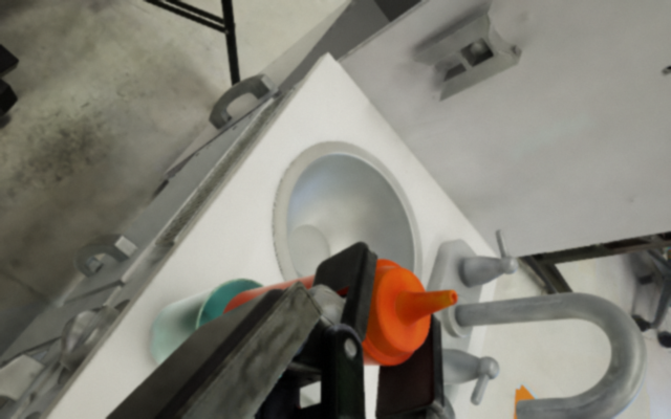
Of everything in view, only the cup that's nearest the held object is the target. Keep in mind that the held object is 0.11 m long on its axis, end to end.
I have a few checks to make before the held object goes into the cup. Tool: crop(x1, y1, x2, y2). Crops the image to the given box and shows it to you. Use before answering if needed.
crop(120, 29, 510, 419)
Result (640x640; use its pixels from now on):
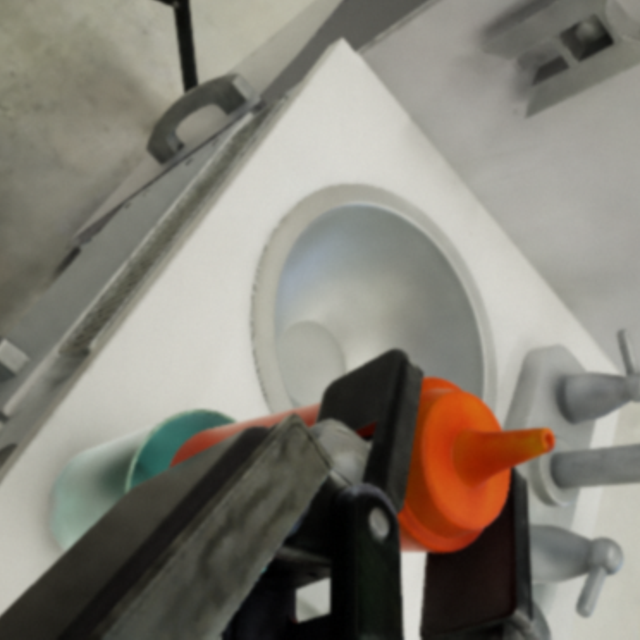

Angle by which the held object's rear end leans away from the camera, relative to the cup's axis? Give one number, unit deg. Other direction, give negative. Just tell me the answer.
1

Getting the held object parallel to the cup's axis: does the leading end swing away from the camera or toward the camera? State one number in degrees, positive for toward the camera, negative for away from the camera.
-1

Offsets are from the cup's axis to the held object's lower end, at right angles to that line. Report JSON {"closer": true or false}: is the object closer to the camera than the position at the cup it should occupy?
{"closer": false}

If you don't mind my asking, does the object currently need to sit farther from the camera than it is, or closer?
closer

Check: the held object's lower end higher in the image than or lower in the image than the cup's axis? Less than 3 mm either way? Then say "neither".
neither

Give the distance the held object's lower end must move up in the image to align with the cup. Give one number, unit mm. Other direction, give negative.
-0.5
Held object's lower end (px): (217, 489)
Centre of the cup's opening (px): (204, 492)
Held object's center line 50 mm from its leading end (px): (333, 475)
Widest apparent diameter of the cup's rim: 164 px
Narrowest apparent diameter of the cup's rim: 139 px
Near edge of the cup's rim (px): (129, 500)
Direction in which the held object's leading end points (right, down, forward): [-0.67, 0.25, 0.70]
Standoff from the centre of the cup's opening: 4.1 mm
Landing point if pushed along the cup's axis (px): (210, 490)
